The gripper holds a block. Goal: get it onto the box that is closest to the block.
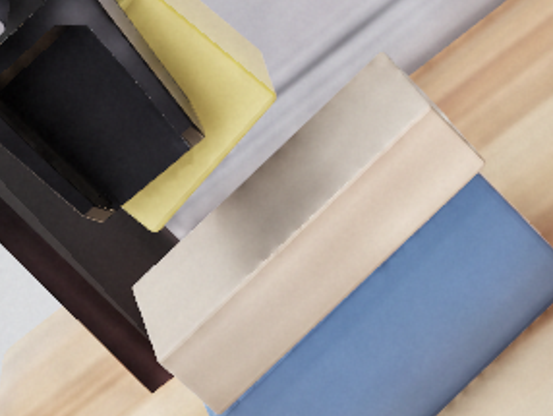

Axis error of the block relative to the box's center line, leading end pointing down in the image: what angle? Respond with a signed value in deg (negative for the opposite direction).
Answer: -5
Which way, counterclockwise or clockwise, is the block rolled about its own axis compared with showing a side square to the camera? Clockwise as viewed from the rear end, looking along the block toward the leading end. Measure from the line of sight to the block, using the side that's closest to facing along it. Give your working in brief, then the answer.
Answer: Across its leading end, its midline runs from (153, 207) to (272, 74)
Square to the camera, that would run from (154, 212) to (269, 71)
So it's rolled about 11° clockwise
Final answer: Clockwise
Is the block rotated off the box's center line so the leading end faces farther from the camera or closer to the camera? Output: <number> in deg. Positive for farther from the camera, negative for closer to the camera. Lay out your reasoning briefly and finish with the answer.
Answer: If it were straight, the block would be seen about 68° from end-on
It's seen about 76° from end-on
Its rear end leans 76 - 68 = 8° farther from the camera, so its leading end points closer to the camera
Final answer: -8
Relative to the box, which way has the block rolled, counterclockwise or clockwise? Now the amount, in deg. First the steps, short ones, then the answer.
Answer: Across its leading end, its midline runs from (153, 207) to (272, 74)
Matched to the box, that would run from (153, 209) to (271, 73)
So it's rolled about 3° clockwise
Final answer: 3° clockwise
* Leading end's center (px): (212, 141)
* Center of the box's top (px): (272, 199)
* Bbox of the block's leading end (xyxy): [150, 52, 280, 237]
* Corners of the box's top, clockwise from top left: (129, 287), (381, 48), (429, 103), (156, 362)
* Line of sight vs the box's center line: 65°
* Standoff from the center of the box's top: 14.8 mm
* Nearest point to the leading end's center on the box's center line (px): (212, 141)
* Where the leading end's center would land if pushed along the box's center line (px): (272, 199)
